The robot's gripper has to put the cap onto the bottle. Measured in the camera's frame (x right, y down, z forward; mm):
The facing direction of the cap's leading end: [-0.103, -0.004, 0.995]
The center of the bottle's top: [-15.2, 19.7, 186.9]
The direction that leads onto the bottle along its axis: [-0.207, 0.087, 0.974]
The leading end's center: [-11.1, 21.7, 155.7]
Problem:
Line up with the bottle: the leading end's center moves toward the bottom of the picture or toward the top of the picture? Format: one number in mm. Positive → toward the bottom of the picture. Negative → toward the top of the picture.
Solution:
-4.7
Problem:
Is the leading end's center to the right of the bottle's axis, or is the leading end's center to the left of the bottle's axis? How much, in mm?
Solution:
2.4 mm left
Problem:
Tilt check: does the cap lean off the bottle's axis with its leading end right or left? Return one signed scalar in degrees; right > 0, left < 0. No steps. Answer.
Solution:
+6
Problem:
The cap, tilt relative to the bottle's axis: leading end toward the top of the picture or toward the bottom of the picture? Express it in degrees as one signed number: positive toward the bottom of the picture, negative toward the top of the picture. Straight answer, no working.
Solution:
-5
